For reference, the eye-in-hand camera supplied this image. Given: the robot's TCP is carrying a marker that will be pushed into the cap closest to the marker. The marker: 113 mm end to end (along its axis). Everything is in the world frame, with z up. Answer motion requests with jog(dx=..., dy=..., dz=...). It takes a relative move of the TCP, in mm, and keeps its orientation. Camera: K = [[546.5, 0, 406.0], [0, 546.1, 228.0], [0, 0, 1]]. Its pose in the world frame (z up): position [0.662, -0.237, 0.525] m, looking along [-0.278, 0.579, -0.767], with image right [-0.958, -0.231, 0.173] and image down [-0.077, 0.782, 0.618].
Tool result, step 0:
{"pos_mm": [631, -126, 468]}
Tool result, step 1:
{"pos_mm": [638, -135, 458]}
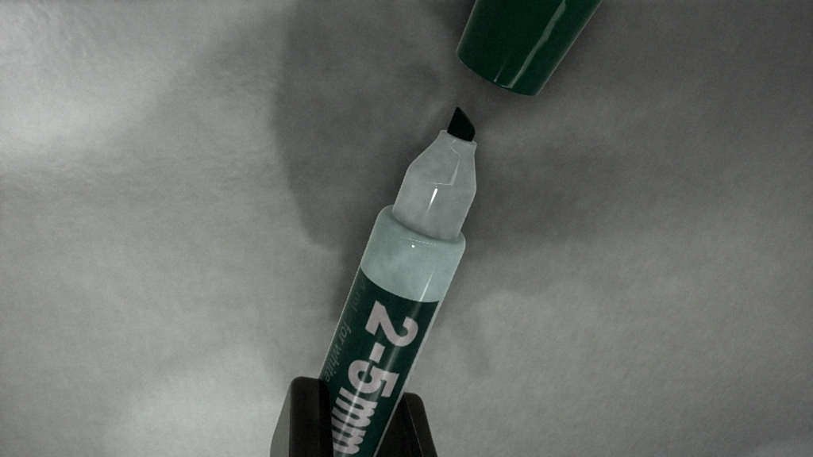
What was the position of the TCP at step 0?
[631, -126, 468]
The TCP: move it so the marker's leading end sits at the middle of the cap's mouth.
jog(dx=-4, dy=-7, dz=0)
